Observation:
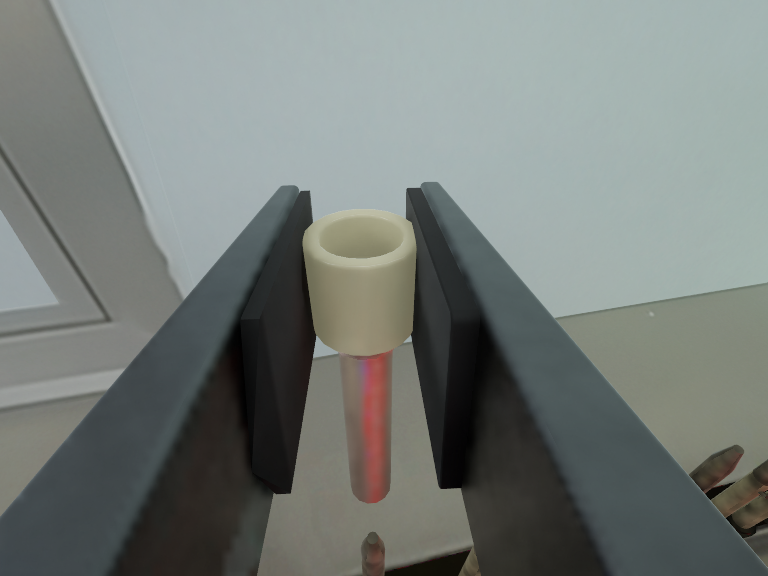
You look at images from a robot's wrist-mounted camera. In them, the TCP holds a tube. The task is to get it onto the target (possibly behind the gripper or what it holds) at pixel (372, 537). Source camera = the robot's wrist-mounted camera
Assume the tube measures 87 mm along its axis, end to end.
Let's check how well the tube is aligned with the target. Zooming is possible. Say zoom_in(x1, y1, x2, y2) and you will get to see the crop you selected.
zoom_in(270, 410, 430, 570)
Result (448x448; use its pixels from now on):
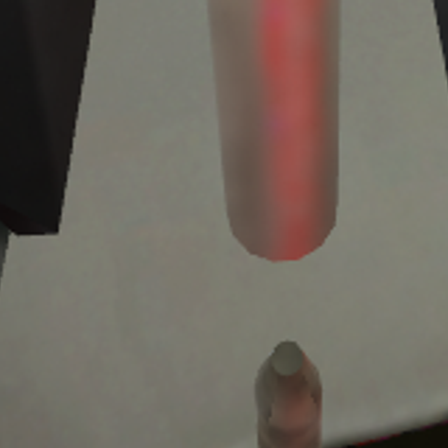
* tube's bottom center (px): (282, 206)
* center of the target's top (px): (287, 357)
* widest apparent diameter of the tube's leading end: 112 px
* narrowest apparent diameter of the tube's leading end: 106 px
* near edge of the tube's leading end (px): (283, 262)
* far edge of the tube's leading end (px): (280, 153)
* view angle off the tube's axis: 29 degrees
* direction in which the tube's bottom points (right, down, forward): [0.00, 0.80, 0.60]
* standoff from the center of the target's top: 34 mm
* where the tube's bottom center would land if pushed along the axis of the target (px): (285, 317)
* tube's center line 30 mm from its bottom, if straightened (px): (278, 67)

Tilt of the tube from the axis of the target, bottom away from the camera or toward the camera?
toward

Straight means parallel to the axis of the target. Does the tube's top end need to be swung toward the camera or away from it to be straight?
The top end needs to be swung toward the camera.

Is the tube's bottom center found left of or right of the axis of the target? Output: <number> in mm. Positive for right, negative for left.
0

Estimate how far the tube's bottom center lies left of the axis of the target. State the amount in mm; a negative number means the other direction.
0

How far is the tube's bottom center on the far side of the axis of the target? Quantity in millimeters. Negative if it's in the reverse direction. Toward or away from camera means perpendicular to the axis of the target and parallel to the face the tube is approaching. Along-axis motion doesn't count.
+5

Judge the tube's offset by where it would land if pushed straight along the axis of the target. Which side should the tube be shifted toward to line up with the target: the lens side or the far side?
the lens side

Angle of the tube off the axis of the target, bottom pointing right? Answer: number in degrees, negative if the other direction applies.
0
